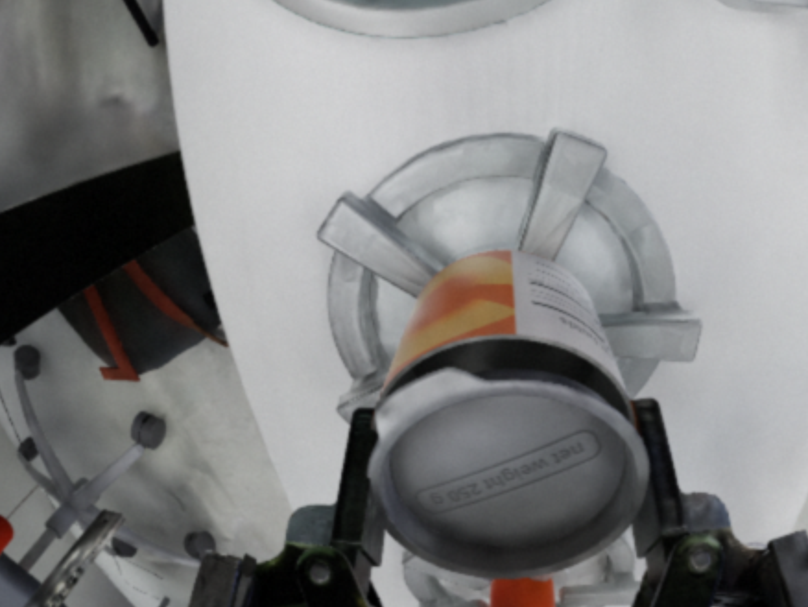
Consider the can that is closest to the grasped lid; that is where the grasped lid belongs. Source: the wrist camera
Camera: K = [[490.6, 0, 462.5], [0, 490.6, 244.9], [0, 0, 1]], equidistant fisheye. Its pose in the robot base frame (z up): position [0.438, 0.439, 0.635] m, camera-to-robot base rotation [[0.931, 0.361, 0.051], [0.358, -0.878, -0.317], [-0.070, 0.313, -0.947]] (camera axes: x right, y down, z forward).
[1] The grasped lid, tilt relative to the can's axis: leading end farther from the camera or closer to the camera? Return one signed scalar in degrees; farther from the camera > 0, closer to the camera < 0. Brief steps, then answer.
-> Leading end at [508, 472]
10 mm back along its center line: [508, 500]
If it were straight, that would be at [508, 502]
The difference has a component of 1.1 px closer to the camera
At about 2.8 px/mm, that's 1.1 / 2.8 = 0.4 mm
Its back end leans asin(0.4 / 10) = 2° that way, so its leading end points farther from the camera
Answer: +2

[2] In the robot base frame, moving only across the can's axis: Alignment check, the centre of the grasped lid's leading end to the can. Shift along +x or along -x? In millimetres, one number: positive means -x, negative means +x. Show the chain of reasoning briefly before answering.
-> Move right ≈ -1.1 mm, along [0.91, 0.40, 0.00]
Move farther from the camera ≈ -6.2 mm, along [0.40, -0.91, 0.00]
x: -1.1 × 0.91 + -6.2 × 0.4 = -3.5 mm
Answer: +3.5

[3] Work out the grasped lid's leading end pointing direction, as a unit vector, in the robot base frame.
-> [0.00, -0.04, -1.00]

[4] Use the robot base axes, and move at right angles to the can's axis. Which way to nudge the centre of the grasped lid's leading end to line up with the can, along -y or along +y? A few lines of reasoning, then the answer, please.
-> Move right ≈ -1.1 mm, along [0.91, 0.40, 0.00]
Move farther from the camera ≈ -6.2 mm, along [0.40, -0.91, 0.00]
y: -1.1 × 0.4 + -6.2 × -0.91 = 5.2 mm
Answer: +y

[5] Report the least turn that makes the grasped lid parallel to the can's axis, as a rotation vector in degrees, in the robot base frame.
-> [2, 0, 0]

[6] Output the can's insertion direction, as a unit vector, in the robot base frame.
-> [0.00, 0.00, -1.00]

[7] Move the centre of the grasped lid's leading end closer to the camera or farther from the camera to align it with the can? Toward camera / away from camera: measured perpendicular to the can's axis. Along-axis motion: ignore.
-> closer

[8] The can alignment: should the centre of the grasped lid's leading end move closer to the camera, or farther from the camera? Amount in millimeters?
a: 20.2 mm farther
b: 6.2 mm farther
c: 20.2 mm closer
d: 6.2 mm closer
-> d

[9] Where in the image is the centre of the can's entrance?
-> [503, 449]

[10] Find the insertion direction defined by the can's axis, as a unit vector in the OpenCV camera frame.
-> [0.07, -0.31, 0.95]

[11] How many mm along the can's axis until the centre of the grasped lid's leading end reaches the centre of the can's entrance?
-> 1.9 mm

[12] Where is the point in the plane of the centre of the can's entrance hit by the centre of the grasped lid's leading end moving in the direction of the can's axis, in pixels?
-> [508, 467]
